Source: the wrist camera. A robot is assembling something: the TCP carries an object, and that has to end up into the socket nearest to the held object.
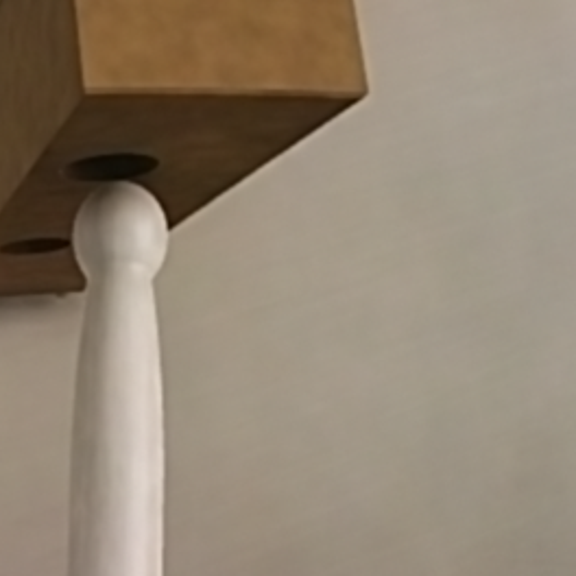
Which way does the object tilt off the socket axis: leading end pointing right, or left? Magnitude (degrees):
6° right
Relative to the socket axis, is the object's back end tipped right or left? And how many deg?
6° left
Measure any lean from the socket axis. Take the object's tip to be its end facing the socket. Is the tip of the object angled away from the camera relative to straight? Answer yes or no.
yes
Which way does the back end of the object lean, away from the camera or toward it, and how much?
Toward the camera, 14 degrees.
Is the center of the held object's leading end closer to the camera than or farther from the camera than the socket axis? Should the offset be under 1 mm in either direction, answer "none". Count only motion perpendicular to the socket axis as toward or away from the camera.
Farther
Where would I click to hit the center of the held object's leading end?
[121, 185]
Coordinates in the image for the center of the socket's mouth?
[109, 167]
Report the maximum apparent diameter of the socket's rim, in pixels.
100
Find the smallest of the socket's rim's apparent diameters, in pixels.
26
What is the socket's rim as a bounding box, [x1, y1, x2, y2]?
[59, 153, 159, 181]
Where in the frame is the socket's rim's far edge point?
[110, 180]
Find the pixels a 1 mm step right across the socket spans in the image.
6.3
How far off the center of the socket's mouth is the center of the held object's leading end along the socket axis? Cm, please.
0.2 cm
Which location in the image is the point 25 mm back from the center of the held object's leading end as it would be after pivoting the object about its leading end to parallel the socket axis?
[136, 335]
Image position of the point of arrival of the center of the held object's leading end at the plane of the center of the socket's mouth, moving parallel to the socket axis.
[119, 174]
